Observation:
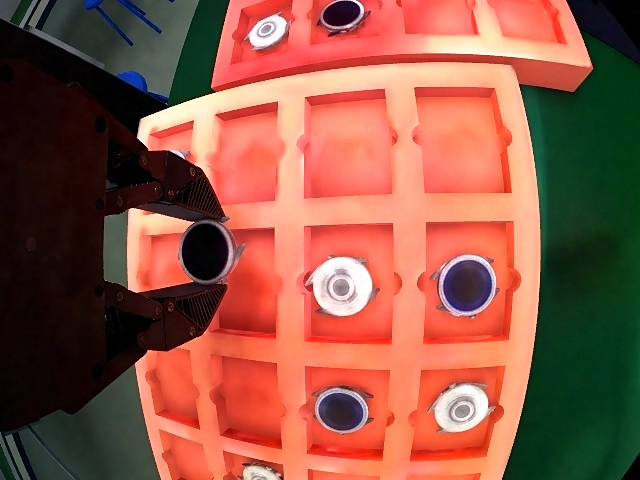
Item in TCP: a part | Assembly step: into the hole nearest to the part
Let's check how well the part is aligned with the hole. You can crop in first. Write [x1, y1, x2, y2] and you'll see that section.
[80, 120, 350, 390]
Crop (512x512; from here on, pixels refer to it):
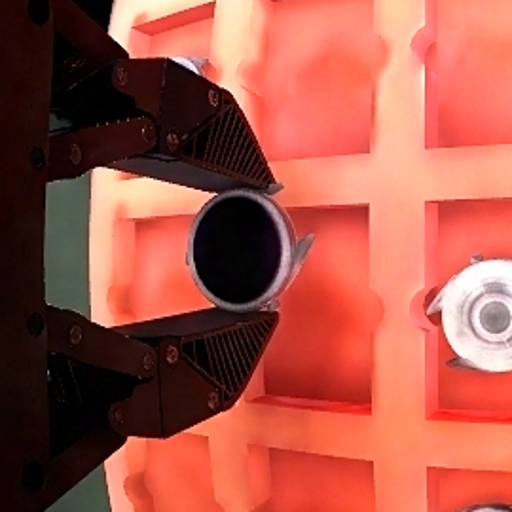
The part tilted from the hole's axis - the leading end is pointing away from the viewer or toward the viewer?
away
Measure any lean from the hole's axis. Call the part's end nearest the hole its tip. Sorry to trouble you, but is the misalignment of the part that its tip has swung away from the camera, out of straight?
Yes
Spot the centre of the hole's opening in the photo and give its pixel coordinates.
[301, 310]
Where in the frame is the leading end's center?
[249, 250]
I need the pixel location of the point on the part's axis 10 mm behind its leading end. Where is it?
[234, 249]
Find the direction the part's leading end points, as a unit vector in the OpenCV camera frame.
[0.16, 0.05, 0.99]
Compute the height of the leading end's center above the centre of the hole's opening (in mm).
29
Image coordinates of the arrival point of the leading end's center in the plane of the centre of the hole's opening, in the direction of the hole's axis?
[292, 250]
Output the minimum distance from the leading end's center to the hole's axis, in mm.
24
